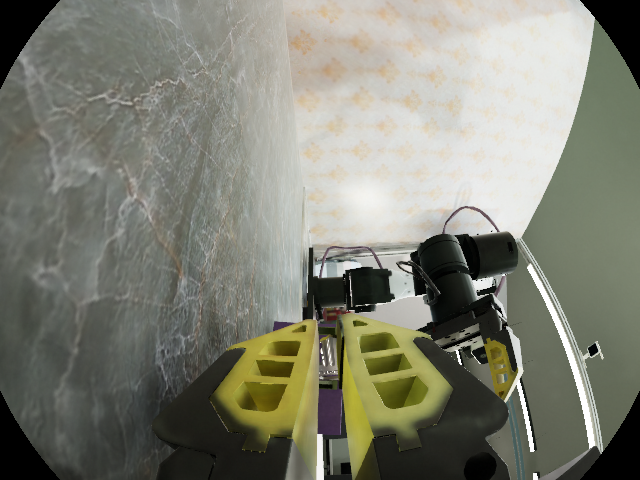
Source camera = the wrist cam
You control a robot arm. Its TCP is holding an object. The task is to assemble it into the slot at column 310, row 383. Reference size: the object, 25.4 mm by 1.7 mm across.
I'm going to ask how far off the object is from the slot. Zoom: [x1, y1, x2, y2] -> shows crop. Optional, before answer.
[260, 280, 410, 430]
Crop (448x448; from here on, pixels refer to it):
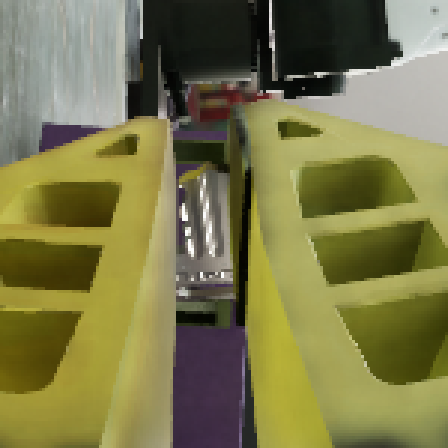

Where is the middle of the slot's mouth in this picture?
[151, 310]

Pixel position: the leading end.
[218, 295]

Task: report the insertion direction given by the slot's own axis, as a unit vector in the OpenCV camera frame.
[0.06, 0.66, 0.75]

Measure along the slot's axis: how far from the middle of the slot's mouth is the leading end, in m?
Can't tell exactly from nearly end-on: probably 0.021 to 0.039 m. A look from the side would settle it.

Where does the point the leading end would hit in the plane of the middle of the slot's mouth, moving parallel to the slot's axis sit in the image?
[219, 311]

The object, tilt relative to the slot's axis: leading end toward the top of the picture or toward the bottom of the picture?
Down

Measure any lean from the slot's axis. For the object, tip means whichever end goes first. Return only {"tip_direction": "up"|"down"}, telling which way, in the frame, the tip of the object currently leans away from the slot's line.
{"tip_direction": "down"}

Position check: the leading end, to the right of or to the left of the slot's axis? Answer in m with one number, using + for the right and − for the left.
0.015

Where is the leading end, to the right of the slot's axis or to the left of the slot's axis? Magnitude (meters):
0.015 m right

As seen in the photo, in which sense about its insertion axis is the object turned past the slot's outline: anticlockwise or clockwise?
anticlockwise

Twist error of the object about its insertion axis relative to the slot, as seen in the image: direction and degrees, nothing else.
counterclockwise 6°

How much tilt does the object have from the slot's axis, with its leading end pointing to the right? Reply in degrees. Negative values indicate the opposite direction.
1
